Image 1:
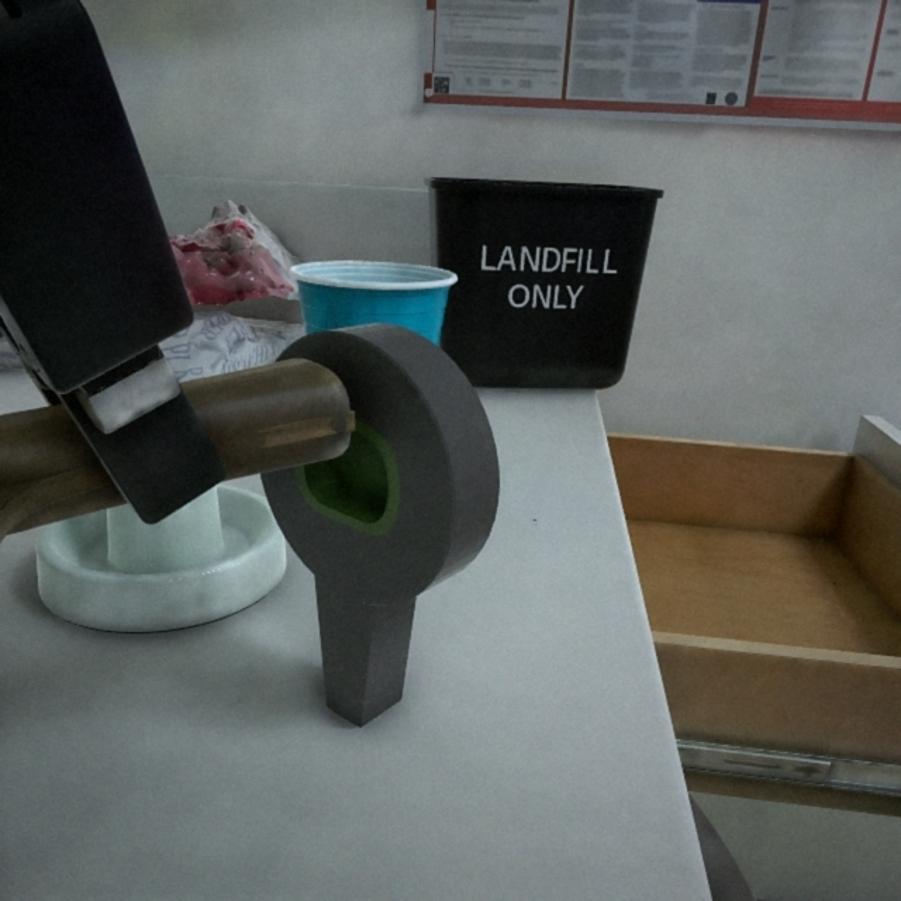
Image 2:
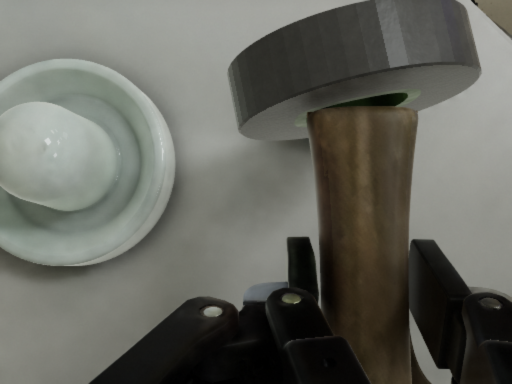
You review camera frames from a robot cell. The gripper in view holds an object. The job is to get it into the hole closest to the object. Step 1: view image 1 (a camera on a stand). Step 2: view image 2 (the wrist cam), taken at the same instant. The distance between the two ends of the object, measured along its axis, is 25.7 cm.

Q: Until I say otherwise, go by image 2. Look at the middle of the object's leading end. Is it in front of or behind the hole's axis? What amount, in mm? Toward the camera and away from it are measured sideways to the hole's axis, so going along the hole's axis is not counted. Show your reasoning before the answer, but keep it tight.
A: Image 2: leading end at (361, 112), hole at (355, 109)
Image 1: leading end at (322, 406), hole at (343, 473)
Let g be the gap along the axis, d the offset away from image 2's camera, and s the offset to the right in image 2
s ≈ 1.5 mm
In image 2 it looks 1.3 mm out along the axis: 0.98 g + 0.2 d = 1.3
In image 1 it looks -19.9 mm across the axis (down is positive): 0.96 d + 0.28 s = -19.9
Solving: g = 5.6 mm, d = -21.2 mm
=> 21.2 mm in front
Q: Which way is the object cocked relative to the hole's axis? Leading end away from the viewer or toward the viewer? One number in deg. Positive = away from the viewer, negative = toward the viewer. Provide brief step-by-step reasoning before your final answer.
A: If it were straight, the object would be seen about 79° from end-on
It's seen about 80° from end-on
Its rear end leans 80 - 79 = 1° away from the viewer, so its leading end points toward the viewer
=> -1
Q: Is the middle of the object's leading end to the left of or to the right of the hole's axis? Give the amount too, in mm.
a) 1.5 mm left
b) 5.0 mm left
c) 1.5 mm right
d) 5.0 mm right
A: c
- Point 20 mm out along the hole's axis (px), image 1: (290, 491)
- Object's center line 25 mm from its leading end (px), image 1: (240, 424)
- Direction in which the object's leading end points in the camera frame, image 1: [0.76, -0.23, 0.61]
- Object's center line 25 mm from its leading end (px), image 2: (362, 192)
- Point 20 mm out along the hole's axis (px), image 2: (367, 164)
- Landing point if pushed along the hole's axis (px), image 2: (357, 94)
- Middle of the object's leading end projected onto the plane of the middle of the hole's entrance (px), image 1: (337, 402)
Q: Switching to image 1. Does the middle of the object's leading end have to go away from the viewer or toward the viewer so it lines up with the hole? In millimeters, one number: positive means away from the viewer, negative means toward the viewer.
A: 6.4
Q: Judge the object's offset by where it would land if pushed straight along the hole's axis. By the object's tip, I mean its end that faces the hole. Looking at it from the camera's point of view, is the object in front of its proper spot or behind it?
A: front
